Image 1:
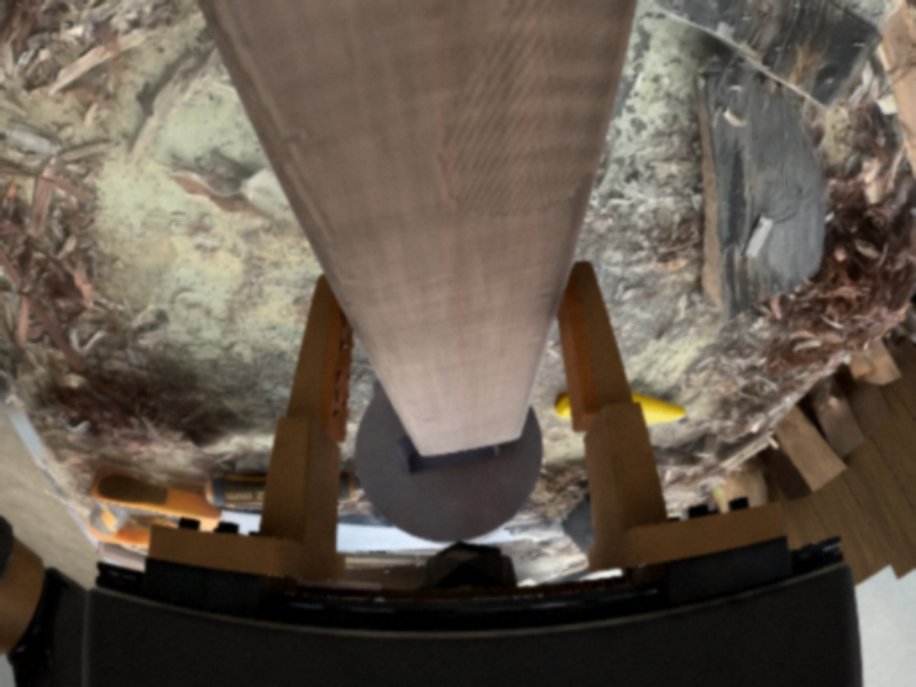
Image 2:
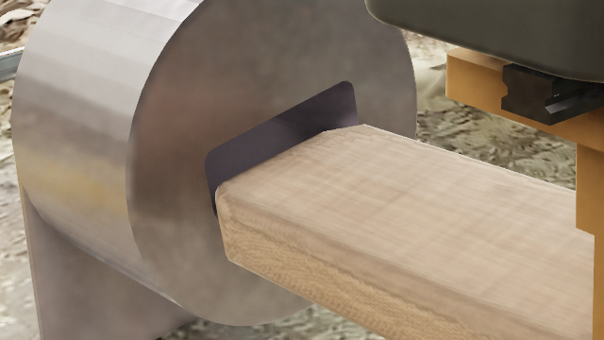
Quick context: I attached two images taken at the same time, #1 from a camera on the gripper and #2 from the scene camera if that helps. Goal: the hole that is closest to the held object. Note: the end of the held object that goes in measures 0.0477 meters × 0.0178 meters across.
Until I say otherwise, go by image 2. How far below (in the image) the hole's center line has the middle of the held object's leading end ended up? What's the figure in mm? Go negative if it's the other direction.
8
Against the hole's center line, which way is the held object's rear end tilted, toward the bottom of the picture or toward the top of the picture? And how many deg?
Up, 1°
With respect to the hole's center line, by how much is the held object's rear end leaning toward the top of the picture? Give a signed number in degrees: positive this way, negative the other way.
1
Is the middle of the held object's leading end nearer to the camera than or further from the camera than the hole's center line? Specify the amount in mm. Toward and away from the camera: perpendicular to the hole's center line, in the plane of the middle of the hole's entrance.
Nearer, 8 mm
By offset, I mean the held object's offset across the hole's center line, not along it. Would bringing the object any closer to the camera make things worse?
Yes
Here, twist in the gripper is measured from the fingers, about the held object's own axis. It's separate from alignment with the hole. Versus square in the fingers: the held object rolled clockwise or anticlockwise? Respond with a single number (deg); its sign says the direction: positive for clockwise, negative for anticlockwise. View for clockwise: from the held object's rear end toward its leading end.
-8
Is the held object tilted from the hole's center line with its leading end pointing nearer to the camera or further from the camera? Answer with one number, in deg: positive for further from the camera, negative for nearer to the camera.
1
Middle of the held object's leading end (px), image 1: (468, 434)
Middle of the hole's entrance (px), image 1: (447, 446)
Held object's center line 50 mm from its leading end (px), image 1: (465, 401)
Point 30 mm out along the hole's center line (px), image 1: (442, 430)
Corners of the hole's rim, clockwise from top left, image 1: (395, 437), (492, 418), (501, 455), (401, 475)
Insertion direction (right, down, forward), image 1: [0.05, 0.44, 0.90]
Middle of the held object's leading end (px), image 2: (278, 182)
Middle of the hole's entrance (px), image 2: (286, 149)
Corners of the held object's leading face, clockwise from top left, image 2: (208, 188), (333, 124), (342, 177), (221, 243)
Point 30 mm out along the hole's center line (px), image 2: (367, 178)
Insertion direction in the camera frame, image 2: [-0.64, -0.24, 0.73]
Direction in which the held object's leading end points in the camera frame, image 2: [-0.63, -0.23, 0.74]
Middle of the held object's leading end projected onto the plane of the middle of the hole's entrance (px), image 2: (253, 172)
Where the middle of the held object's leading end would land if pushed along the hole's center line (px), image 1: (469, 439)
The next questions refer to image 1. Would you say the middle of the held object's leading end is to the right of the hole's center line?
Yes
